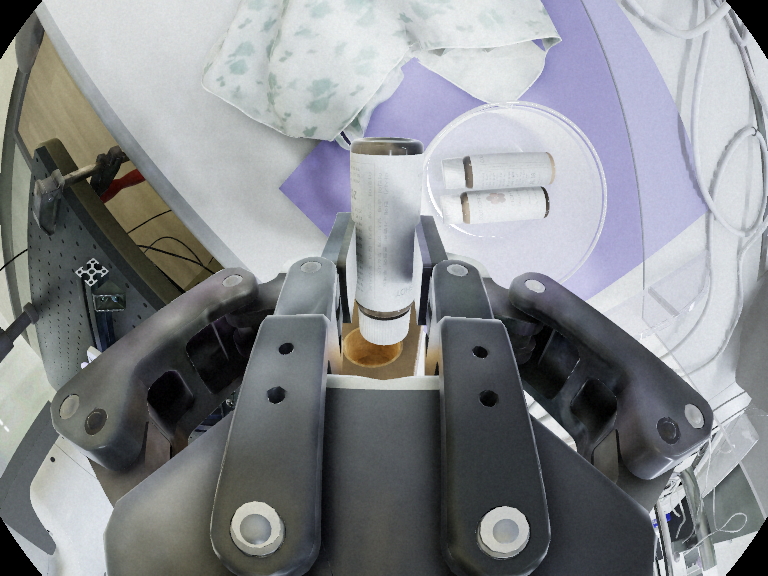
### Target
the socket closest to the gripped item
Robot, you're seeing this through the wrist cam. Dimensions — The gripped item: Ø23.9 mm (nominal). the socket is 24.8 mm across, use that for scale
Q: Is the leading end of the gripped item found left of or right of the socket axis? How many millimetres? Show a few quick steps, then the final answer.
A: Leading end at (384, 329), socket at (372, 344)
Gap along the axis ≈ 7.8 mm
Pushed straight in, it lands at (384, 342)
Its miss has a component of 11.7 px right
Scale that way ≈ 2.23 px/mm
Offset = 11.7 / 2.23 = 5.2 mm
Answer: 5.2 mm right
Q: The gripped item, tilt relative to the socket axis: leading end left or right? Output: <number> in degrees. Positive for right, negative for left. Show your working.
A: Leading end at (384, 329)
50 mm back along its center line: (385, 218)
If it were straight, that would be at (382, 220)
The difference has a component of 3.6 px right
At about 2.88 px/mm, that's 3.6 / 2.88 = 1.2 mm
Its tail end leans asin(1.2 / 50) = 1° that way, so its leading end points left
Answer: -1
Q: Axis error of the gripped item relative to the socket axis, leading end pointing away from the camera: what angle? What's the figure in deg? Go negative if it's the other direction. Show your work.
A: If it were straight, the gripped item would be seen about 48° from end-on
It's seen about 50° from end-on
Its tail end leans 50 - 48 = 2° away from the camera, so its leading end points toward the camera
Answer: -2
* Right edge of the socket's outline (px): (400, 343)
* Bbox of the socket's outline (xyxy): [344, 326, 400, 365]
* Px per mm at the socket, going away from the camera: 1.6
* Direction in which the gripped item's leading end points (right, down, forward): [-0.01, 0.84, 0.54]
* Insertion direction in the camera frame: [0.01, 0.83, 0.56]
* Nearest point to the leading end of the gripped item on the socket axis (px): (371, 331)
